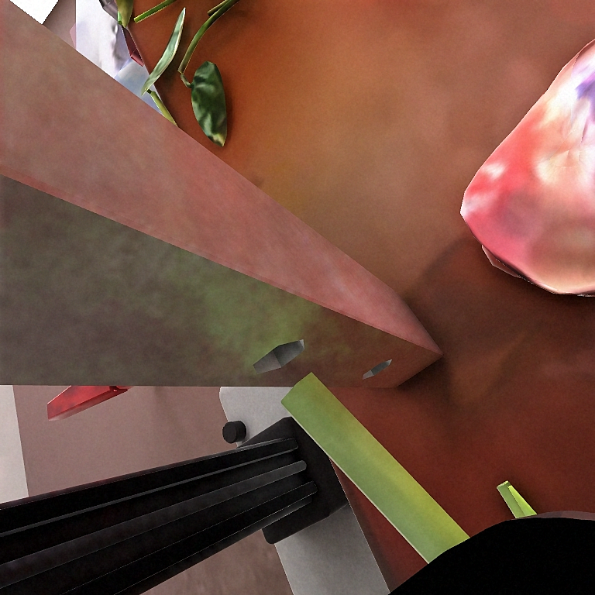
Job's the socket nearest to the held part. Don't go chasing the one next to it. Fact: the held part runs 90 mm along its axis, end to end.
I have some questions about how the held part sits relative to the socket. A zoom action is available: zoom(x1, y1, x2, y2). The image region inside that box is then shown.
zoom(200, 230, 550, 580)
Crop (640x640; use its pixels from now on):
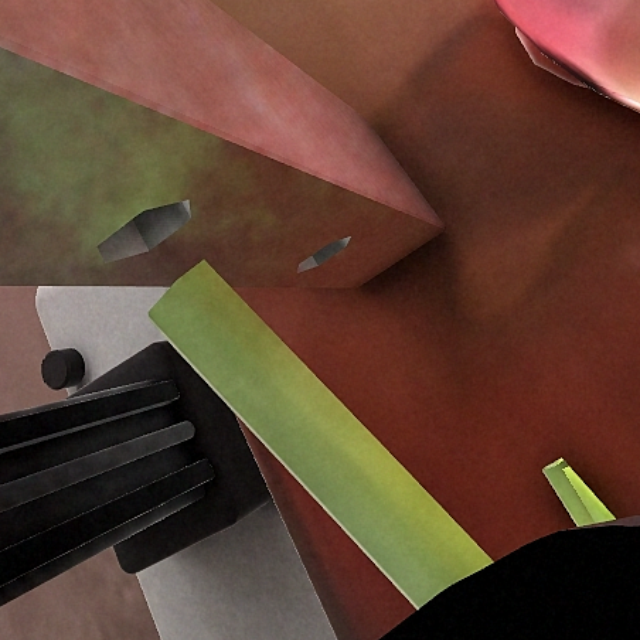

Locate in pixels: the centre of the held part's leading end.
(175, 289)

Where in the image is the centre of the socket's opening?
(146, 232)

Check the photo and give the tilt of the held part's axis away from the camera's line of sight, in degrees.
82

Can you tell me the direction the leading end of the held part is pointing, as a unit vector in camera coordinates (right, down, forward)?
[-0.67, -0.68, 0.29]

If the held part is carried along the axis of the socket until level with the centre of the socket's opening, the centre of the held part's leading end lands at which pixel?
(146, 233)

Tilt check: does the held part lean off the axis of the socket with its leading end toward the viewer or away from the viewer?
toward

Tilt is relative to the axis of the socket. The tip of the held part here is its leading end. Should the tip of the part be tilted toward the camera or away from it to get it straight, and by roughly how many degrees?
Away from the camera, 6°
